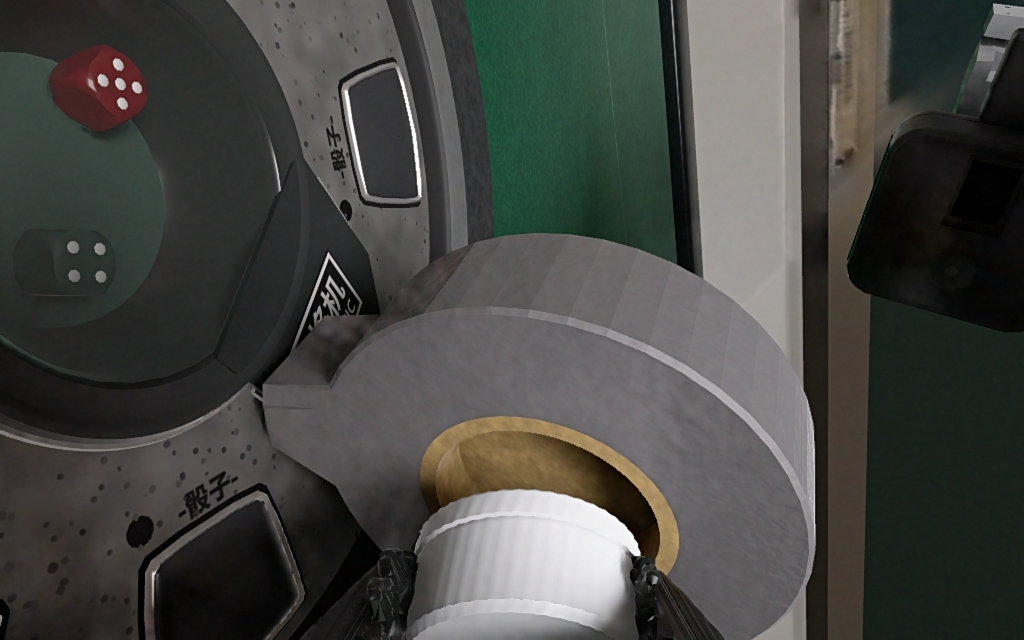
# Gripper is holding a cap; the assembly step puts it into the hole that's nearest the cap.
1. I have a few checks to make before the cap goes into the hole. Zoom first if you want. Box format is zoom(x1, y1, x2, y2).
zoom(320, 200, 760, 640)
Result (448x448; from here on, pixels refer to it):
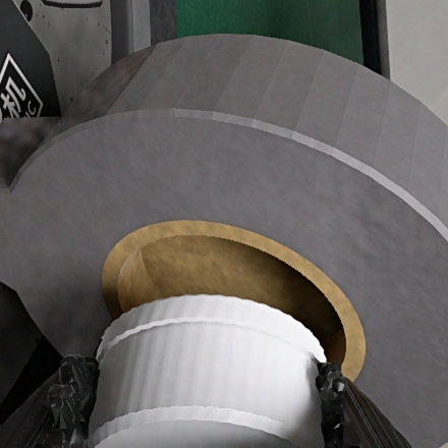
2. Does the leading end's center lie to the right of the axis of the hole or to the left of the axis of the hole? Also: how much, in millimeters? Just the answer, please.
0 mm
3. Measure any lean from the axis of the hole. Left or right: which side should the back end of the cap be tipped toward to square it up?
Left
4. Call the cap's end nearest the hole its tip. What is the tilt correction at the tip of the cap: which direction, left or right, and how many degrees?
Right, 15°
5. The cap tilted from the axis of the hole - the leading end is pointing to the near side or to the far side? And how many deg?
Near side, 1 degree
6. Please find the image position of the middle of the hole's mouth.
(226, 322)
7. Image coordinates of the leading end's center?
(211, 360)
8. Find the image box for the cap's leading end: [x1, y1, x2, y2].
[98, 292, 325, 415]
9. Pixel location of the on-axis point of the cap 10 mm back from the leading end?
(207, 431)
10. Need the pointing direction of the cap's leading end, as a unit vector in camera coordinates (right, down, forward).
[0.07, -0.66, 0.75]
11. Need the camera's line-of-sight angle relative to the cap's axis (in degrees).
60 degrees
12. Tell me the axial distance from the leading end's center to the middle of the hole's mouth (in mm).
7 mm
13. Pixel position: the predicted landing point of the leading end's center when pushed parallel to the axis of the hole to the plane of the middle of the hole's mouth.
(225, 322)
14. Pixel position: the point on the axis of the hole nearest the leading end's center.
(213, 359)
